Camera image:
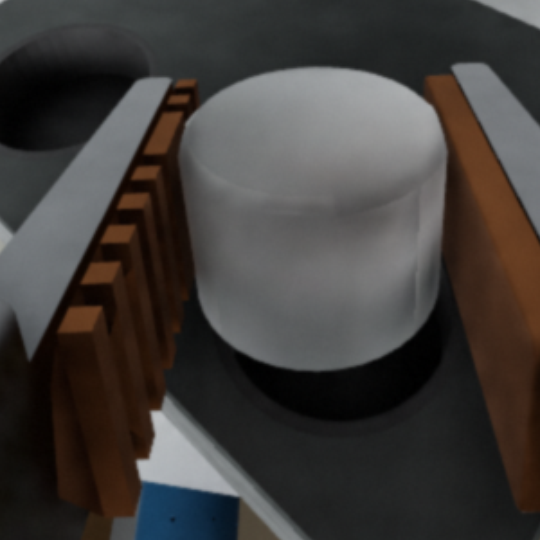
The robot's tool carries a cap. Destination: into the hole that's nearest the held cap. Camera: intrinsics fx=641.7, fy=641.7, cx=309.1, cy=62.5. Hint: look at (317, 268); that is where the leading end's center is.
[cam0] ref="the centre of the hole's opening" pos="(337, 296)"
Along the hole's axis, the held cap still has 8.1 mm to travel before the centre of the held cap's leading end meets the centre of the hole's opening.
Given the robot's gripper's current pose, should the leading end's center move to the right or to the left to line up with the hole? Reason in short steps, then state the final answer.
Leading end at (317, 268), hole at (337, 296)
Gap along the axis ≈ 8.1 mm
Pushed straight in, it lands at (319, 301)
Its miss has a component of 17.9 px to the left
Scale that way ≈ 8.46 px/mm
Offset = 17.9 / 8.46 = 2.1 mm
=> Right
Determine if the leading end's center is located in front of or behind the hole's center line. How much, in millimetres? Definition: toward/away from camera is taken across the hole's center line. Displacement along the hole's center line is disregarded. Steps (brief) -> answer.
Leading end at (317, 268), hole at (337, 296)
Gap along the axis ≈ 8.1 mm
Pushed straight in, it lands at (319, 301)
Its miss has a component of 4.8 px toward the viewer
Scale that way ≈ 8.15 px/mm
Offset = 4.8 / 8.15 = 0.6 mm
=> In front, 0.6 mm
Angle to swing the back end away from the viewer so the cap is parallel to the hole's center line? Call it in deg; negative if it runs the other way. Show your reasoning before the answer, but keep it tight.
If it were straight, the cap would be seen about 28° from end-on
It's seen about 47° from end-on
Its back end leans 47 - 28 = 19° away from the viewer, so its leading end points toward the viewer
=> -19
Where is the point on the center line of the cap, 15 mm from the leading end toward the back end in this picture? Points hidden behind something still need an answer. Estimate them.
(313, 152)
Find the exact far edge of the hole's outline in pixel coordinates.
(333, 199)
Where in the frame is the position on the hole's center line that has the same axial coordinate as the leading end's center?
(337, 262)
